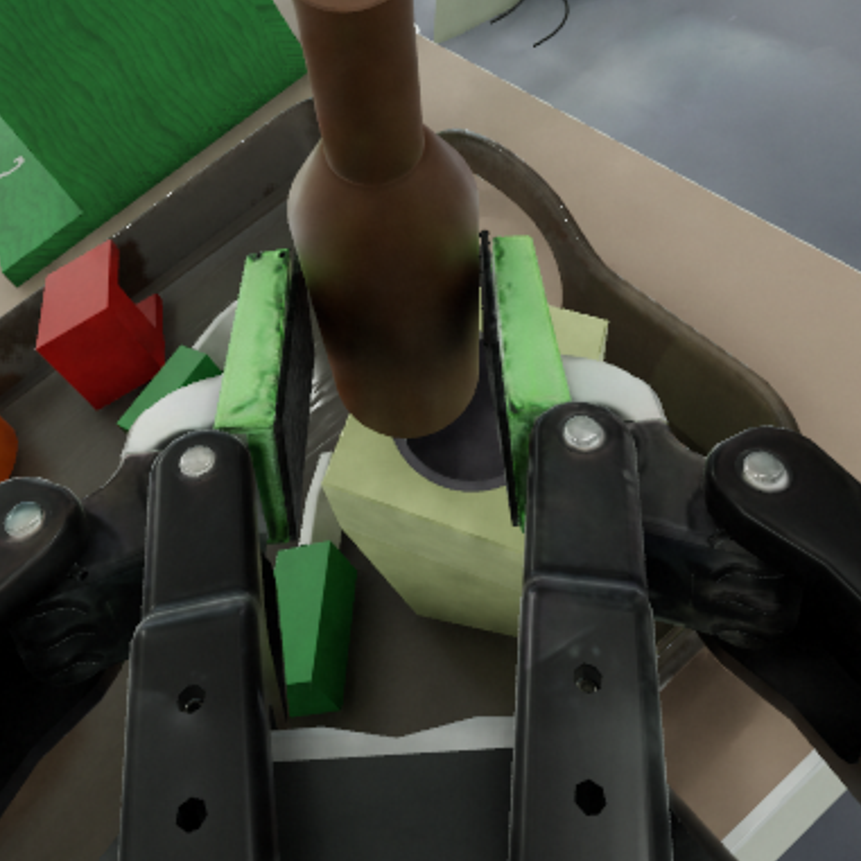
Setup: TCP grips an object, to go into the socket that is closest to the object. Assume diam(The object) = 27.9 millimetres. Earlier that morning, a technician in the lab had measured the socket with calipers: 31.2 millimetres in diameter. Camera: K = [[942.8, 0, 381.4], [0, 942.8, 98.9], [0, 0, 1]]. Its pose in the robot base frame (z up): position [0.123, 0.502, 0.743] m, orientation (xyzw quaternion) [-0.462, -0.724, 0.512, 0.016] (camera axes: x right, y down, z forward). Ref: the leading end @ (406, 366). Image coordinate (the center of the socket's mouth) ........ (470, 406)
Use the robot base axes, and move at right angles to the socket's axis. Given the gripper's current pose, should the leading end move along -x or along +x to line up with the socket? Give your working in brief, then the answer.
Move right ≈ 11.5 mm, along [-0.66, 0.68, -0.32]
Move farther from the camera ≈ 0.5 mm, along [-0.75, -0.60, 0.28]
x: 11.5 × -0.66 + 0.5 × -0.75 = -8.0 mm
Answer: -x
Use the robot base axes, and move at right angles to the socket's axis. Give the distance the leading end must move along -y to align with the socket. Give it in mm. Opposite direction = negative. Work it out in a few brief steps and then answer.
Move right ≈ 11.5 mm, along [-0.66, 0.68, -0.32]
Move farther from the camera ≈ 0.5 mm, along [-0.75, -0.60, 0.28]
y: 11.5 × 0.68 + 0.5 × -0.6 = 7.5 mm
Answer: -7.5
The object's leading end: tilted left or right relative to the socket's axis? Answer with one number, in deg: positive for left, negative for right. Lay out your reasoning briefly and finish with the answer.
Leading end at (406, 366)
50 mm back along its center line: (386, 229)
If it were straight, that would be at (374, 219)
The difference has a component of 10.2 px right
At about 6.52 px/mm, that's 10.2 / 6.52 = 1.6 mm
Its tail end leans asin(1.6 / 50) = 2° that way, so its leading end points left
Answer: 2
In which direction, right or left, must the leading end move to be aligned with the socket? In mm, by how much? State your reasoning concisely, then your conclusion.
Leading end at (406, 366), socket at (470, 406)
Gap along the axis ≈ 23.5 mm
Pushed straight in, it lands at (417, 417)
Its miss has a component of 54.3 px left
Scale that way ≈ 4.72 px/mm
Offset = 54.3 / 4.72 = 11.5 mm
Answer: 11.5 mm right
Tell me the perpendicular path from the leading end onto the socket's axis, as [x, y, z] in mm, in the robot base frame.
[-8.0, 7.5, -3.5]
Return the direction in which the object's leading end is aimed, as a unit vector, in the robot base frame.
[-0.01, -0.47, -0.88]
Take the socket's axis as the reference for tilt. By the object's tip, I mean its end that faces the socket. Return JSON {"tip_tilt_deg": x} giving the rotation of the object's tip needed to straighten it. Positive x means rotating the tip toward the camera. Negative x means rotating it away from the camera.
{"tip_tilt_deg": 3}
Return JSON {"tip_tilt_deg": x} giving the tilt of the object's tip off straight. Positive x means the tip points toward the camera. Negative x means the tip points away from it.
{"tip_tilt_deg": -3}
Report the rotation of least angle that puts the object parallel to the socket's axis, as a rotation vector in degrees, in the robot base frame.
[3, -1, 0]
